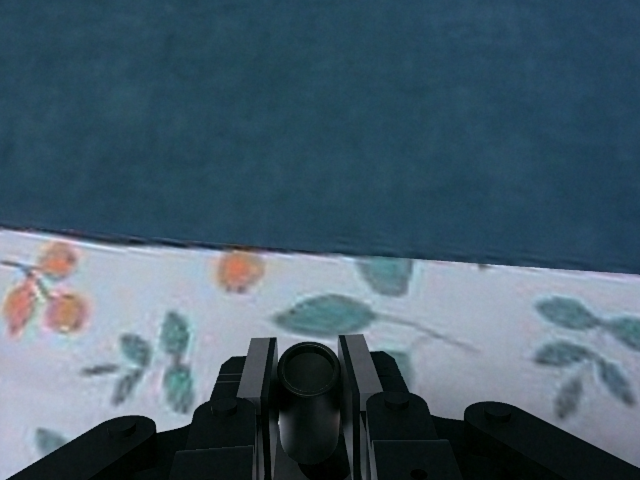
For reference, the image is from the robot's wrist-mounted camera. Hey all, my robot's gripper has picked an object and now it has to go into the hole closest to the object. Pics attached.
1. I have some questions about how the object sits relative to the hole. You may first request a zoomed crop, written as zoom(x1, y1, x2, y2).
zoom(200, 240, 440, 480)
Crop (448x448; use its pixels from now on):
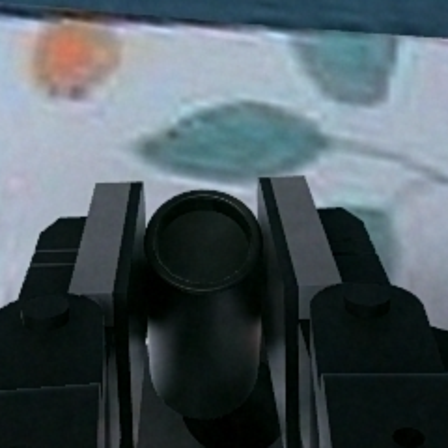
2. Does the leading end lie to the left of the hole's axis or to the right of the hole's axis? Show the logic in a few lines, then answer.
Leading end at (204, 366), hole at (235, 403)
Gap along the axis ≈ 8.2 mm
Pushed straight in, it lands at (203, 394)
Its miss has a component of 32.3 px to the left
Scale that way ≈ 6.06 px/mm
Offset = 32.3 / 6.06 = 5.3 mm
Answer: left
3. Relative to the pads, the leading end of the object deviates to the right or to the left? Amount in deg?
0°
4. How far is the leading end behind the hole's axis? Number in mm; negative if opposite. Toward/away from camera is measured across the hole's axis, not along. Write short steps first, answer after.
Leading end at (204, 366), hole at (235, 403)
Gap along the axis ≈ 8.2 mm
Pushed straight in, it lands at (203, 394)
Its miss has a component of 7.6 px away from the viewer
Scale that way ≈ 5.54 px/mm
Offset = 7.6 / 5.54 = 1.4 mm
Answer: +1.4
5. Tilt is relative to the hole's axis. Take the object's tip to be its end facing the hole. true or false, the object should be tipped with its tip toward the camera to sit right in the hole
true
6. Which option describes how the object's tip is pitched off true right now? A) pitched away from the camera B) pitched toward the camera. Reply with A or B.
A
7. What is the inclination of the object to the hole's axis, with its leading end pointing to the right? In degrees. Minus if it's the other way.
0
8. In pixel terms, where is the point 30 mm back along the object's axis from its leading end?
(203, 273)
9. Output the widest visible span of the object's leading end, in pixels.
108 px
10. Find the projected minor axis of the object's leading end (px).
103 px
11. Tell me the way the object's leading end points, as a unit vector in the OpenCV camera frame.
[-0.01, 0.69, 0.73]
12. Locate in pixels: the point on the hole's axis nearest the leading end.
(237, 375)
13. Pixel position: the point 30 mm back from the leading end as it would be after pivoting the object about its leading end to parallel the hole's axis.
(206, 246)
